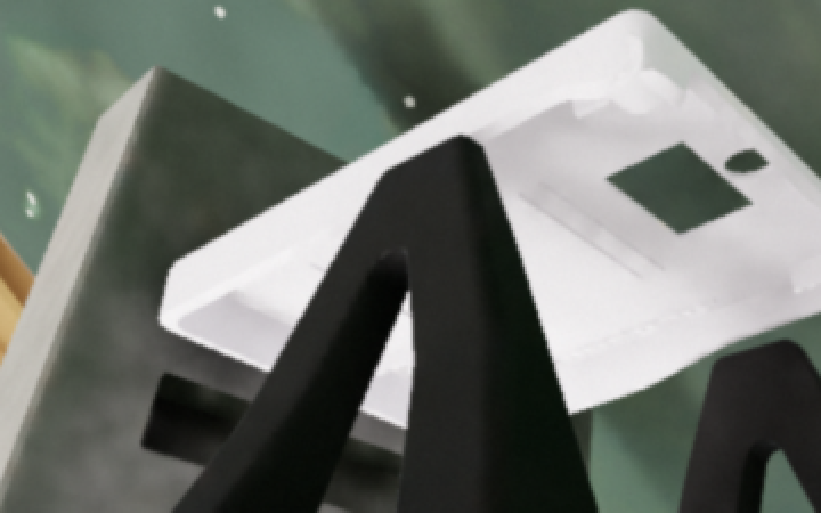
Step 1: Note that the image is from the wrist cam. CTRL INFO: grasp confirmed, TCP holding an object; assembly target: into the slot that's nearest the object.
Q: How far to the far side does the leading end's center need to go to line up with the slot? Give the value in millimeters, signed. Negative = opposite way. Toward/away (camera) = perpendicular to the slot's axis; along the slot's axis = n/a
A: 0.9

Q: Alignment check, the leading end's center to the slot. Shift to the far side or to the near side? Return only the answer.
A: far side

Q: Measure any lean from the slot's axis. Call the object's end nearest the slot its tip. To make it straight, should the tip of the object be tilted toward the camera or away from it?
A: The tip should be tilted 11° away from the camera.

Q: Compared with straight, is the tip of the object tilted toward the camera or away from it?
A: The tip is tilted 11° toward the camera.

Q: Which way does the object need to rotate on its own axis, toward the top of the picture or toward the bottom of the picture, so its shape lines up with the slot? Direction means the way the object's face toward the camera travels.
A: up

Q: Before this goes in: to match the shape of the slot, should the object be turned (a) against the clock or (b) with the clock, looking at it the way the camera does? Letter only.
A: b

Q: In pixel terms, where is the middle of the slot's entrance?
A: (341, 470)

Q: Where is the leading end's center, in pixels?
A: (325, 369)

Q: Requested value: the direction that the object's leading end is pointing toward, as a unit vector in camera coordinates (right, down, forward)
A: [-0.77, 0.40, 0.50]

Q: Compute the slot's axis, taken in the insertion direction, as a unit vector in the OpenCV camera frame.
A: [-0.67, 0.36, 0.65]

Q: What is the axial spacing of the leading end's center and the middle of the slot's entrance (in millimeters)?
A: 5.0

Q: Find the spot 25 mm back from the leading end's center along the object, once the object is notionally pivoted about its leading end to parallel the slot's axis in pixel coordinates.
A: (415, 333)

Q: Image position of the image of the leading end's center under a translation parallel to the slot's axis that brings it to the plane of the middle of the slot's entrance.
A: (309, 376)

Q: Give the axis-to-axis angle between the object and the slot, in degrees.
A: 11
